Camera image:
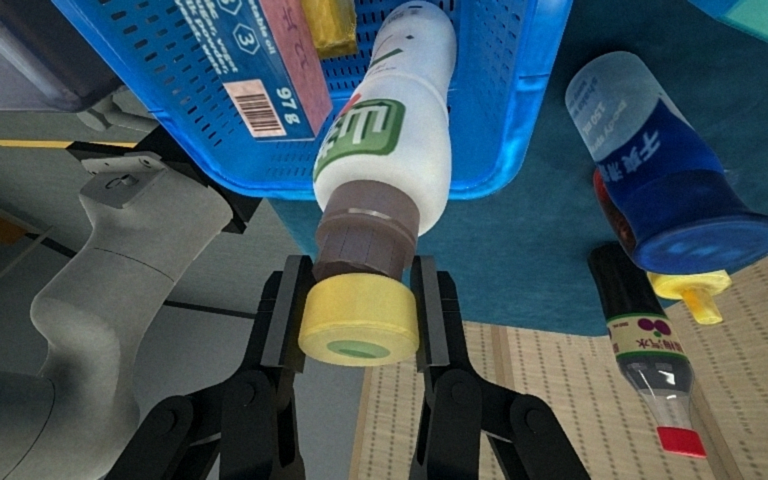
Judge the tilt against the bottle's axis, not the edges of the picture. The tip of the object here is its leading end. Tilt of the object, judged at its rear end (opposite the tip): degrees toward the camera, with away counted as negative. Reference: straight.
8°

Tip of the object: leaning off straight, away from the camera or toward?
Away

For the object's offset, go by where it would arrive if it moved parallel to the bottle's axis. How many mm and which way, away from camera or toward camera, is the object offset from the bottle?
3 mm away from the camera.

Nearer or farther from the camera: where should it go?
nearer

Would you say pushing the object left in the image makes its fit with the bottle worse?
No

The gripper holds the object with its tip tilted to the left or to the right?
The tip is tilted to the left.

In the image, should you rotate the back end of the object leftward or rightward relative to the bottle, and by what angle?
Leftward, 9°
